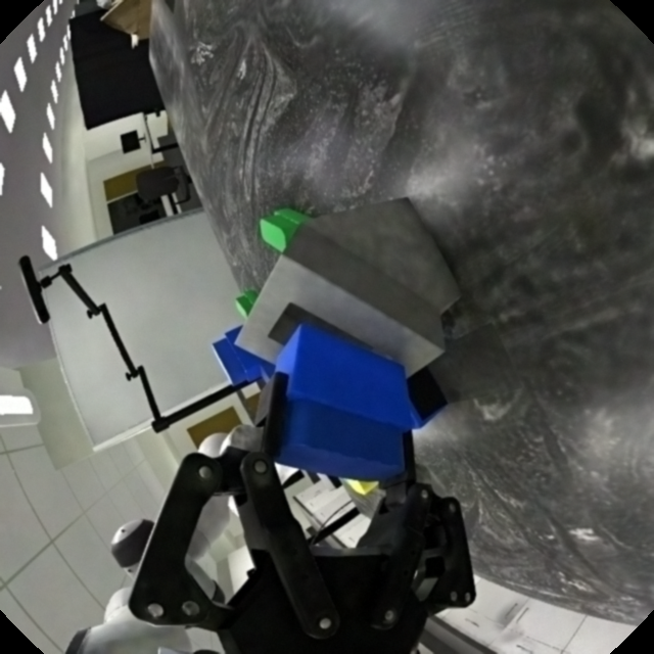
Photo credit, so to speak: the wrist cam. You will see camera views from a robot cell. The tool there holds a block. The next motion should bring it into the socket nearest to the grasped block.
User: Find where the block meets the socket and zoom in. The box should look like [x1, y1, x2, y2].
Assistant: [240, 250, 510, 520]
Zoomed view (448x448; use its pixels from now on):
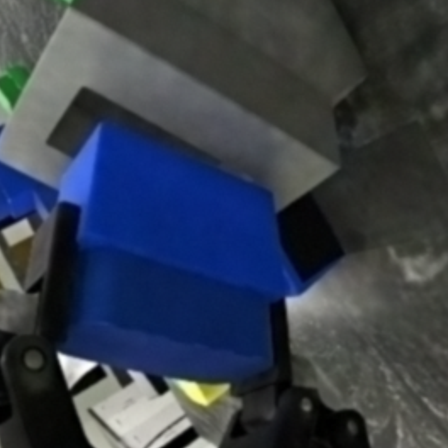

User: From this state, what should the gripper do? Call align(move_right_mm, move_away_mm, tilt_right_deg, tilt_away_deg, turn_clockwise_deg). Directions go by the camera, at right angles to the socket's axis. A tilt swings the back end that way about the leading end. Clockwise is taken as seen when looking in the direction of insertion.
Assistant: align(-8.4, -2.0, -7, 1, 1)

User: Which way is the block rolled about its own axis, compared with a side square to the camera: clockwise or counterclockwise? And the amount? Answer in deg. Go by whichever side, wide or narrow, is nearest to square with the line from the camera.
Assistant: 30.6° clockwise

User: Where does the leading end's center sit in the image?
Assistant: (169, 186)

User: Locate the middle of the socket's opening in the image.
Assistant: (148, 161)

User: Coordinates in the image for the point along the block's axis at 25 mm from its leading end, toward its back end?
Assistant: (167, 252)

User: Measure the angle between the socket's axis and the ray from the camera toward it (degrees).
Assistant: 49.2

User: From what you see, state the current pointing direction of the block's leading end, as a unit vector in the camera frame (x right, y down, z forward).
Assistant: [0.05, -0.70, 0.71]

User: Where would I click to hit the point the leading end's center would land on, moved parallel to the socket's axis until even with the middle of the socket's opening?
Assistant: (172, 170)
